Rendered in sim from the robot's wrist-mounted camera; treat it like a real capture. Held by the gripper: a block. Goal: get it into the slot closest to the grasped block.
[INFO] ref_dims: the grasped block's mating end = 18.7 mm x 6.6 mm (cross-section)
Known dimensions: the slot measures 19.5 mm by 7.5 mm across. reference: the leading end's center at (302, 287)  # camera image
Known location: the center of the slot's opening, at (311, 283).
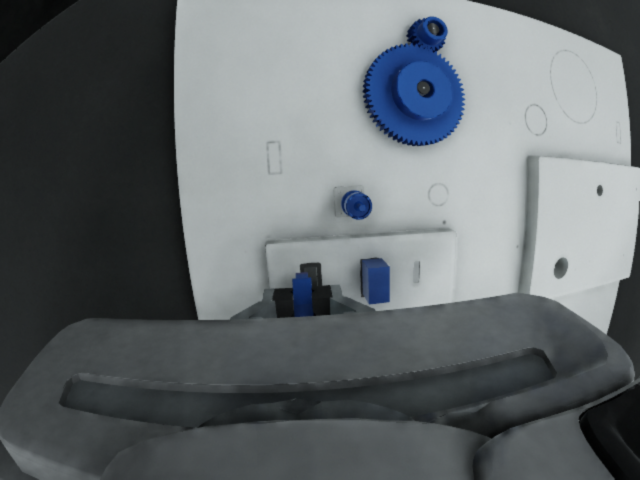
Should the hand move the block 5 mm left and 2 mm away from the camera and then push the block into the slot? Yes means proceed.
No. That move goes the wrong way. Swing the block's rear end 6.6 degrees toward the camera, pivoting on its leading end. Shift the block 5 mm right and 2 mm away from the camera. Then guide it straight in.
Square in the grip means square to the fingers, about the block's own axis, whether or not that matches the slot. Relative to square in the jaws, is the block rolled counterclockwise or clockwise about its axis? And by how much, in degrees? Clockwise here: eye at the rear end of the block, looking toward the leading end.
0.4 degrees counterclockwise
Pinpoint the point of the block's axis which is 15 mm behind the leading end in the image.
(303, 301)
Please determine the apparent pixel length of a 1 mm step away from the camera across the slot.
1.6
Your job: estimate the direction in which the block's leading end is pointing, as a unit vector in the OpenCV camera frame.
[-0.06, -0.32, 0.94]
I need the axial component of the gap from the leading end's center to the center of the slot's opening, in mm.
10
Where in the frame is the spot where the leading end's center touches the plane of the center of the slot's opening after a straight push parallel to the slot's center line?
(302, 281)
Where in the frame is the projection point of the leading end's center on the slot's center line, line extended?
(312, 289)
